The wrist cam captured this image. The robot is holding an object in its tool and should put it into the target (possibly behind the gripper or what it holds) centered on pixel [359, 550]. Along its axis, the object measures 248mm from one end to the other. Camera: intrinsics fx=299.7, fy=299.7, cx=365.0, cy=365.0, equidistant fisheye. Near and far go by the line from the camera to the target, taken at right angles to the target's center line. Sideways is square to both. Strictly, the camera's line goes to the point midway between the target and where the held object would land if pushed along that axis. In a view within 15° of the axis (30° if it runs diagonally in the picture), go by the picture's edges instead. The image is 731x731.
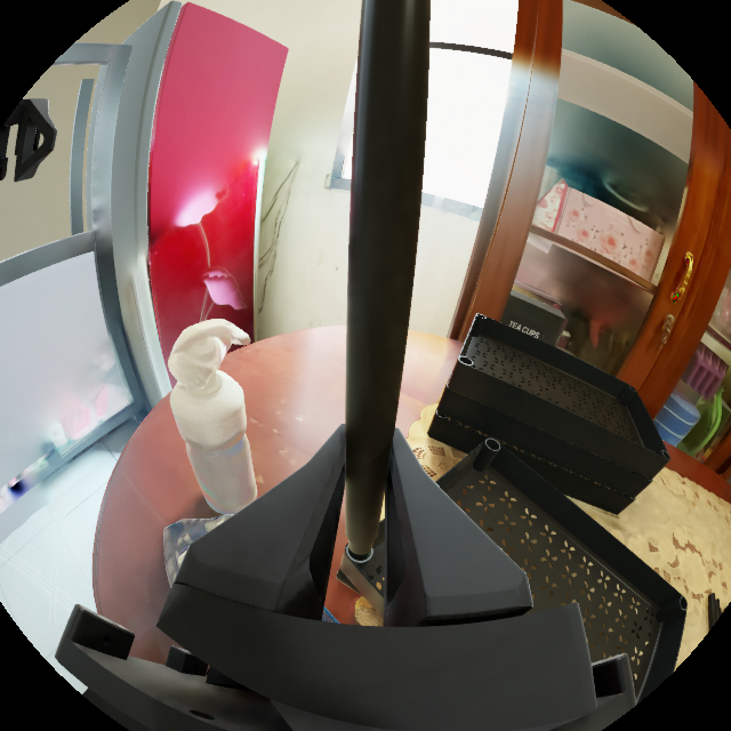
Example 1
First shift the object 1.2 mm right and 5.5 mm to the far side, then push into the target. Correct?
No. Swing the object's back end 8 degrees right, pivoting on its lower end. Then make that move, and push it straight in.
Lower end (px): [360, 544]
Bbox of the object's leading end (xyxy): [348, 534, 372, 555]
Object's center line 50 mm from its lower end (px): [364, 499]
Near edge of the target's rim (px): [355, 559]
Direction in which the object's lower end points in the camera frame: [-0.05, 0.85, 0.52]
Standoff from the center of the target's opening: 21.1 mm
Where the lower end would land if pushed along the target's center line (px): [354, 556]
